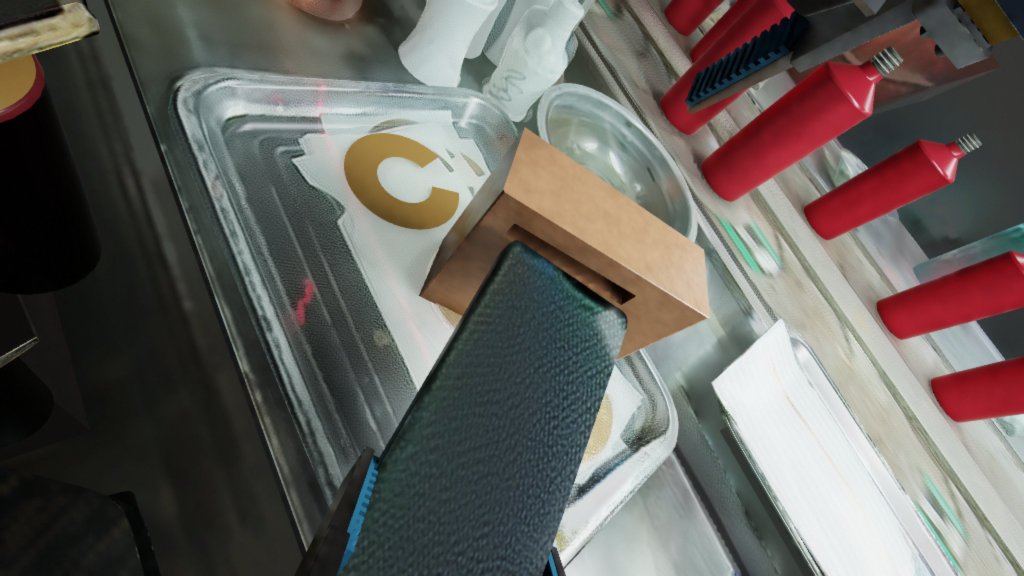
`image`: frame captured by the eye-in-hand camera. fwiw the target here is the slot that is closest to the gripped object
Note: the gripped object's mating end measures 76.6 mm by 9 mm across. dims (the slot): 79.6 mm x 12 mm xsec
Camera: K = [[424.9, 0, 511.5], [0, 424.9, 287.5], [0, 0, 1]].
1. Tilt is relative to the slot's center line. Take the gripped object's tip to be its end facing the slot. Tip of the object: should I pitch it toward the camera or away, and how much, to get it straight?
Away, 8°
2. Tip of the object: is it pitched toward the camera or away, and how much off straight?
Toward, 8°
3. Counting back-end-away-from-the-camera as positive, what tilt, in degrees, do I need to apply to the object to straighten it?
-8 degrees
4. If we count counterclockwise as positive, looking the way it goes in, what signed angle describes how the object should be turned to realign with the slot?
-3°
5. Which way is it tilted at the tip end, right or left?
right
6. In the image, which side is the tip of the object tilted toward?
Right
